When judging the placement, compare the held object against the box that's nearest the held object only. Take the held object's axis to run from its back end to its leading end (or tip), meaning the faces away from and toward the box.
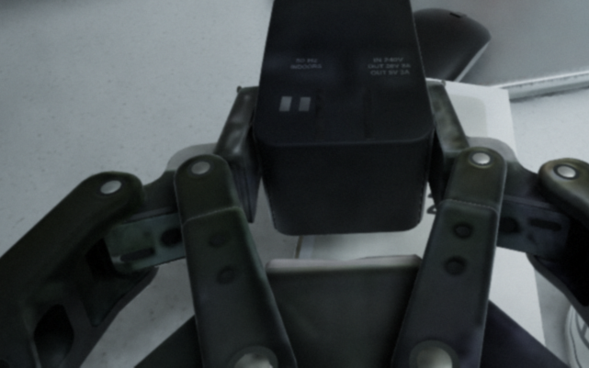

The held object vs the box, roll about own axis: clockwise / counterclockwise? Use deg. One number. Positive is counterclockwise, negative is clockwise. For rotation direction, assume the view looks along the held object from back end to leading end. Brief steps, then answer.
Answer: Across its leading end, its midline runs from x=278, y=143 to x=413, y=139
Matched to the box, that would run from x=279, y=135 to x=413, y=146
So it's rolled about 9° counterclockwise
So: 9
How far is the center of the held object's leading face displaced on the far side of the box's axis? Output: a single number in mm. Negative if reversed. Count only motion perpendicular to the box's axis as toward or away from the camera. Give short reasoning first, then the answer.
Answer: Leading end at x=346, y=141, box at x=418, y=181
Gap along the axis ≈ 28.7 mm
Pushed straight on, it lands at x=341, y=191
Its miss has a component of 23.2 px toward the camera
Scale that way ≈ 2.04 px/mm
Offset = 23.2 / 2.04 = 11.4 mm
So: -11.4
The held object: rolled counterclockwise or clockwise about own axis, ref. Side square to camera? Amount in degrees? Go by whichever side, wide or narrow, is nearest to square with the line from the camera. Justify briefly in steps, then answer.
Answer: Across its leading end, its midline runs from x=278, y=143 to x=413, y=139
Square to the camera, that would run from x=278, y=144 to x=413, y=138
So it's rolled about 1° clockwise
So: Clockwise, 1°
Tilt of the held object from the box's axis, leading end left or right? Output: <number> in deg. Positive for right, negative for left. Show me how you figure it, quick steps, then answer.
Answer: Leading end at x=346, y=141
30 mm back along its center line: x=343, y=76
If it were straight, that would be at x=351, y=77
The difference has a component of 8.0 px left
At about 3.16 px/mm, that's 8.0 / 3.16 = 2.5 mm
Its back end leans asin(2.5 / 30) = 5° that way, so its leading end points right
So: 5
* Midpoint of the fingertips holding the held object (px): x=344, y=108
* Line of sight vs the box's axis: 39°
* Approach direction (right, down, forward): [-0.09, 0.76, 0.65]
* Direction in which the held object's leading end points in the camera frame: [0.00, 0.76, 0.65]
